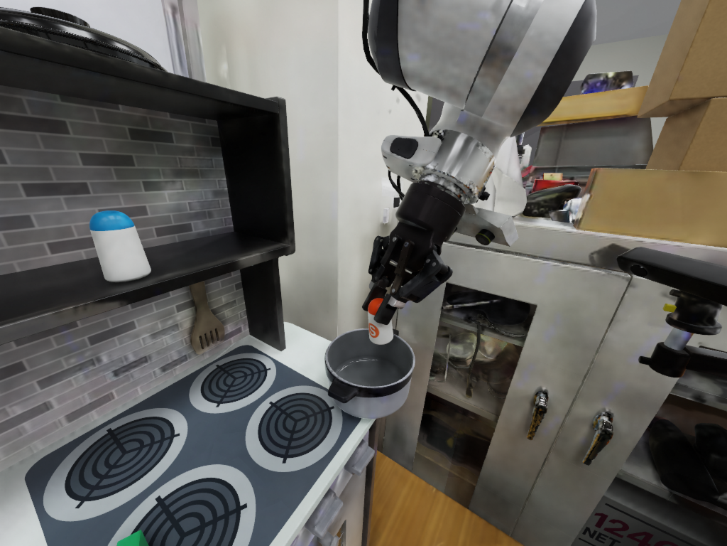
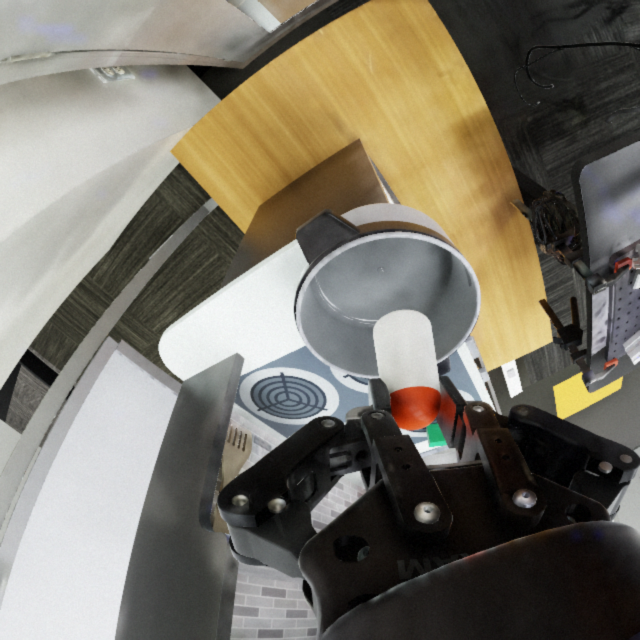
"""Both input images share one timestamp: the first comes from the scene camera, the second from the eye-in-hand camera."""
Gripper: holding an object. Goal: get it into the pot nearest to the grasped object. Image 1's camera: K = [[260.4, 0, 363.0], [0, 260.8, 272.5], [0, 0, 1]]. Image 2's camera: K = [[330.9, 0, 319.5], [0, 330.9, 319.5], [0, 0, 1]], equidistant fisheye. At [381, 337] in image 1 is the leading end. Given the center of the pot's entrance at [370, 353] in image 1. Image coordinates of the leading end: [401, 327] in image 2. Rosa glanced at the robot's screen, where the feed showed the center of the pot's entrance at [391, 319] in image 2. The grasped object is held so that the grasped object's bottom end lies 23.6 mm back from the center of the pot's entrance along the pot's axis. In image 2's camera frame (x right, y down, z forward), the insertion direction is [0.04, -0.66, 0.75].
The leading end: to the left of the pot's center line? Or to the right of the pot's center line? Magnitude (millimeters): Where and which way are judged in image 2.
right, 5.5 mm
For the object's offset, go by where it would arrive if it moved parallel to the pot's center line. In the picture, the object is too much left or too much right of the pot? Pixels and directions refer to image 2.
Too much right
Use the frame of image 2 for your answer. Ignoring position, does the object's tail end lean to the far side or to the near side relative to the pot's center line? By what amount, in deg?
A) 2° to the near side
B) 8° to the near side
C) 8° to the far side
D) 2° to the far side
C
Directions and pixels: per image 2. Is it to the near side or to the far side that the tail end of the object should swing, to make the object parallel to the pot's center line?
near side
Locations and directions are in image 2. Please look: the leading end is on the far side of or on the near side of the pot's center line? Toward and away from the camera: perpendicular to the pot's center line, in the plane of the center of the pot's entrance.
near side
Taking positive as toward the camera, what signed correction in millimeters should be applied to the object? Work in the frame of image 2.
-14.4 mm
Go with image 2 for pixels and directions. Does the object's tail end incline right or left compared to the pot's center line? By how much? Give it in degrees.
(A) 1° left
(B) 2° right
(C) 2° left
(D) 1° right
C
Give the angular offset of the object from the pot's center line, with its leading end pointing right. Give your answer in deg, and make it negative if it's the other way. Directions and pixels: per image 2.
2
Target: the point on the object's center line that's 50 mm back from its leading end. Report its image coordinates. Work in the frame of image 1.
[378, 307]
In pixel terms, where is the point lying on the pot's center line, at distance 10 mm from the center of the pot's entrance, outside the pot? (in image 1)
[370, 347]
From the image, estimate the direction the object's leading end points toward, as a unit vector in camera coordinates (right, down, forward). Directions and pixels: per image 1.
[0.10, 0.90, 0.42]
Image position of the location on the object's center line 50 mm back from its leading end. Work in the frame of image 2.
[412, 406]
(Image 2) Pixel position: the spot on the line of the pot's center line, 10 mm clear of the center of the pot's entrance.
[393, 330]
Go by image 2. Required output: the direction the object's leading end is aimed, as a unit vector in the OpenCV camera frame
[0.03, -0.76, 0.65]
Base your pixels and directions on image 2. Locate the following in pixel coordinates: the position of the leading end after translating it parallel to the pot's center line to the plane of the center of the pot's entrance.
[395, 301]
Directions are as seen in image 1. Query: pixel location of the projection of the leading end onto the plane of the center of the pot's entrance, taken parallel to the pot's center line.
[380, 351]
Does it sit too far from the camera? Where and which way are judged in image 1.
Yes.
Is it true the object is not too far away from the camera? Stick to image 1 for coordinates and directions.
No
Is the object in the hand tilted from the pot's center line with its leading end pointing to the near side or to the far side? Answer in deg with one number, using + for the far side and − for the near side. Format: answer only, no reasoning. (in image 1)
4
